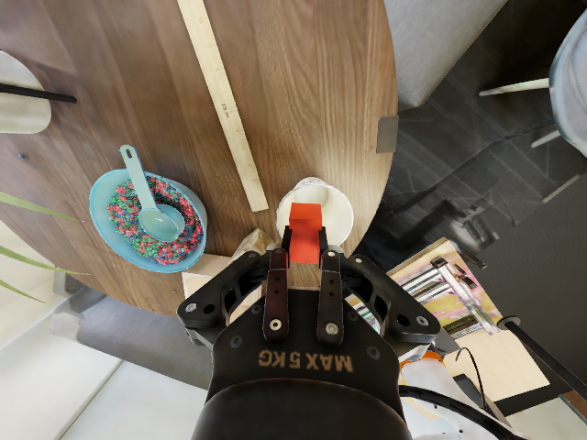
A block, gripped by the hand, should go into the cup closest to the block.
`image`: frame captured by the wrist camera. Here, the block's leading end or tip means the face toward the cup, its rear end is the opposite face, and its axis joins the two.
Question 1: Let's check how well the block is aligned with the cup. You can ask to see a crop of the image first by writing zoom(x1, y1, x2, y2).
zoom(220, 140, 390, 310)
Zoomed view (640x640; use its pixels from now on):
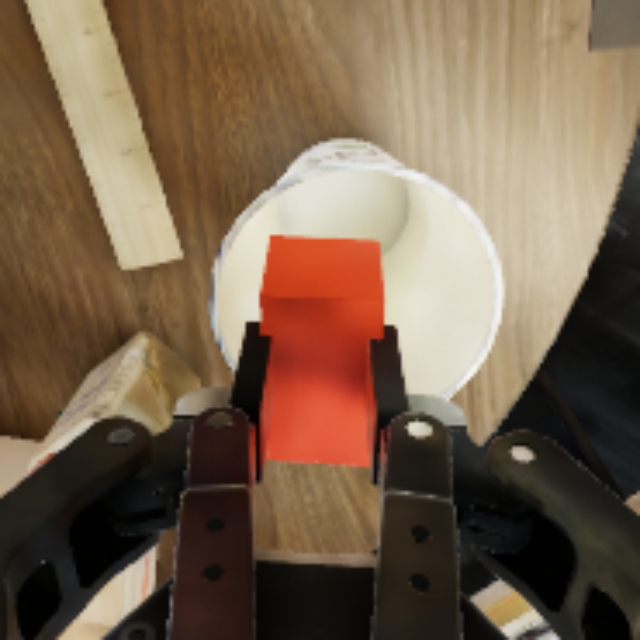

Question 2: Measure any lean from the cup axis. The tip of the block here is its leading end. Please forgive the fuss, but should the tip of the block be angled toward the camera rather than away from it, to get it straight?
No

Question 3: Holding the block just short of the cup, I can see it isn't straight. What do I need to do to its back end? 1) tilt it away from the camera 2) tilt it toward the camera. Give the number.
2

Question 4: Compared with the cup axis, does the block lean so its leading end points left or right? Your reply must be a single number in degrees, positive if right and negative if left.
2

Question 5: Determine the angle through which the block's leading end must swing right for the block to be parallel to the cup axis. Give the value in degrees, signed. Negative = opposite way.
-2
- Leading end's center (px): (323, 321)
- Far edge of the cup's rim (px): (359, 424)
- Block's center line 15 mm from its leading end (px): (321, 354)
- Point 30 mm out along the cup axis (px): (359, 354)
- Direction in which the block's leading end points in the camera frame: [0.07, -0.57, 0.82]

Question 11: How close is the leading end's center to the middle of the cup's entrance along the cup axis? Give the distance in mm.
Hard to tell at this size: about 0 to 19 mm. A closer look would settle it.
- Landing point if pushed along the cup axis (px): (322, 308)
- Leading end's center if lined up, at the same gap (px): (355, 320)
